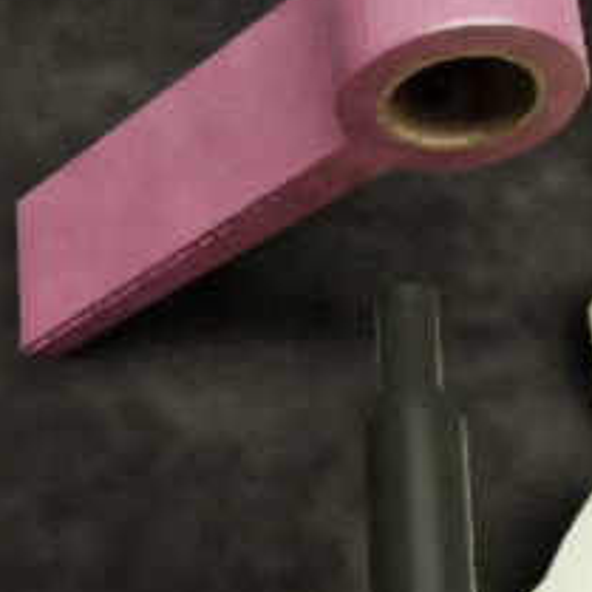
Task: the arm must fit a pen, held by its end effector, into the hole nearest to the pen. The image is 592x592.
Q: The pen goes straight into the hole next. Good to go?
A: Not yet. Tilt the pen's tail end 4 deg right and 11 deg towards the camera, pivoting on its leading end. Shift the pen 7.7 mm right and 4.3 mm towards the camera. Then push it straight in.

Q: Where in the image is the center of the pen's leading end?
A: [405, 292]

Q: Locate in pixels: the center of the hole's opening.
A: [461, 102]

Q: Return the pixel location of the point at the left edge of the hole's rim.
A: [385, 115]

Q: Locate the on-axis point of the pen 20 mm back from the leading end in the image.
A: [416, 492]

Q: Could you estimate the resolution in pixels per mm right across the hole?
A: 10.3

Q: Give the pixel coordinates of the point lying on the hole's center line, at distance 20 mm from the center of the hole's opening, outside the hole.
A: [485, 279]

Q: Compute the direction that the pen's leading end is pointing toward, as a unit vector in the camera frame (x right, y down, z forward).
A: [-0.03, -0.99, 0.16]

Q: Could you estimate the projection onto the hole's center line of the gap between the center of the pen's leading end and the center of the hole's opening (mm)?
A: 17.8 mm

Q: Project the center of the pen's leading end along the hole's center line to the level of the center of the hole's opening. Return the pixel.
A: [387, 138]

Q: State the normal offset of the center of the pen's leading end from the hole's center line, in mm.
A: 8.8 mm
